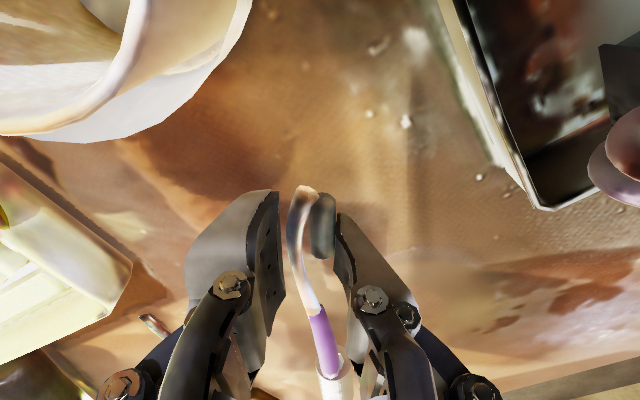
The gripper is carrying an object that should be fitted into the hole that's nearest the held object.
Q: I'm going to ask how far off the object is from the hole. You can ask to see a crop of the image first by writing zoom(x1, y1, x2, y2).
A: zoom(290, 300, 390, 400)
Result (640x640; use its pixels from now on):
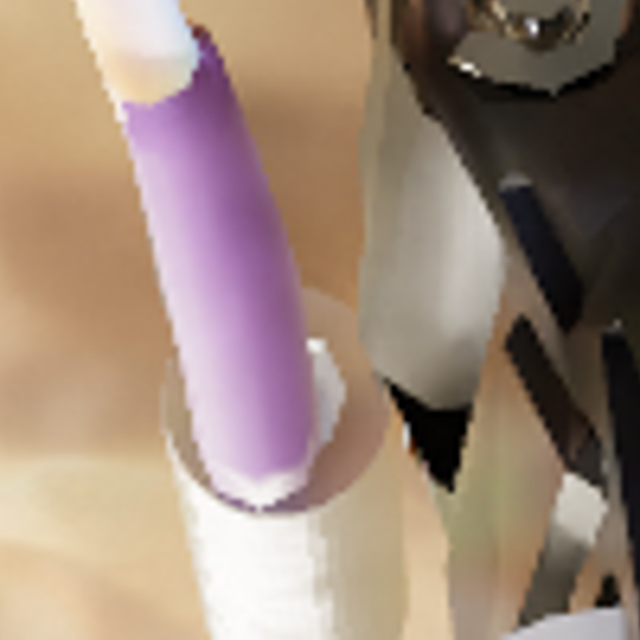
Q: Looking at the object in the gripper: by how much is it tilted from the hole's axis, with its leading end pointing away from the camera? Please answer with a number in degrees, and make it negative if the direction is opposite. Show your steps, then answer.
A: If it were straight, the object would be seen about 26° from end-on
It's seen about 26° from end-on
Its back end leans 26 - 26 = 0°
Answer: 0
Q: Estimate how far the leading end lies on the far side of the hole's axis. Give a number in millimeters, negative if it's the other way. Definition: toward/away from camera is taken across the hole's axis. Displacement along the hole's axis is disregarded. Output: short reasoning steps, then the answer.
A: Leading end at (259,440), hole at (276,393)
Gap along the axis ≈ 0.7 mm
Pushed straight in, it lands at (259,443)
Its miss has a component of 47.0 px nearer to the camera
Scale that way ≈ 9.77 px/mm
Offset = 47.0 / 9.77 = 4.8 mm
Answer: -4.8
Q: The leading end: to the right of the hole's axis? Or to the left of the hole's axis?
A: Left
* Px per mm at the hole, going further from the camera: 9.6
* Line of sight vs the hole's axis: 27°
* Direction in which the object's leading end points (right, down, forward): [0.10, 0.82, 0.56]
